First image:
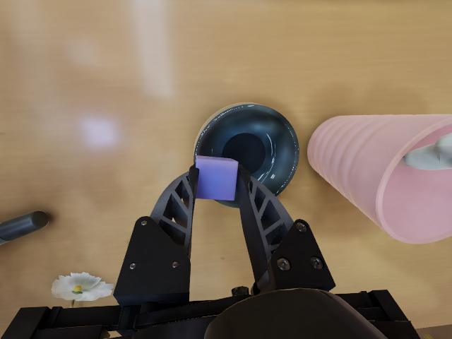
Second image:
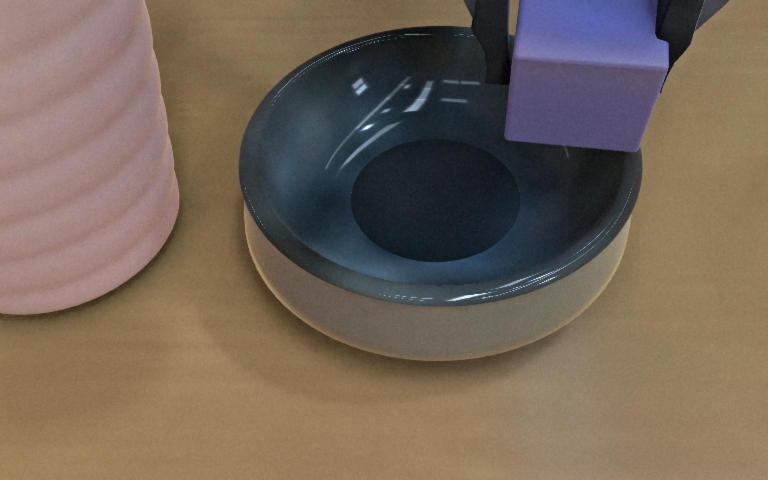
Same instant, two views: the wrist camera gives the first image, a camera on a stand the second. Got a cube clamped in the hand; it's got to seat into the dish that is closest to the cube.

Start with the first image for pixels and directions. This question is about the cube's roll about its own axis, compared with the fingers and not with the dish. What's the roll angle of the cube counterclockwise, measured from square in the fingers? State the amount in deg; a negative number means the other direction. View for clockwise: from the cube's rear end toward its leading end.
-2.0
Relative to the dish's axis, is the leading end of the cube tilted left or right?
Left
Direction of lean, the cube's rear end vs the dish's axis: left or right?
Right
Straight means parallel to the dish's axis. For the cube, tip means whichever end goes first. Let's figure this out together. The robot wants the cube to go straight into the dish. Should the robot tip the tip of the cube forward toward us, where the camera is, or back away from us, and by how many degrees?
Forward toward us, 9.5 degrees.
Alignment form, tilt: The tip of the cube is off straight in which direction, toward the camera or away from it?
The tip is off straight by 9.5° away from the camera.
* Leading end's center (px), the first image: (212, 173)
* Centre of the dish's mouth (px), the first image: (248, 161)
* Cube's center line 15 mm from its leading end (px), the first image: (214, 176)
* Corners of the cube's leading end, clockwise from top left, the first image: (196, 155), (231, 158), (228, 191), (193, 189)
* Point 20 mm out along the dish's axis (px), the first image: (253, 168)
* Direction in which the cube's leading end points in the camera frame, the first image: [-0.15, -0.13, 0.98]
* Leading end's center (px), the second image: (573, 98)
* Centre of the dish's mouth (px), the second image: (437, 139)
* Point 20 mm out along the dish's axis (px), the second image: (441, 70)
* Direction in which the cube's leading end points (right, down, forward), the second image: [0.08, 0.49, 0.87]
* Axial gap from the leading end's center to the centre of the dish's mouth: 6.9 mm
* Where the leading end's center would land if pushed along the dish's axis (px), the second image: (568, 121)
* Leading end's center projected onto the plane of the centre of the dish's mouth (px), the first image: (212, 171)
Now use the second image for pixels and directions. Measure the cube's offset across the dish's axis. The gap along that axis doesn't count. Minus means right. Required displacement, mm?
29.9 mm
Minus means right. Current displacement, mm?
-29.9 mm
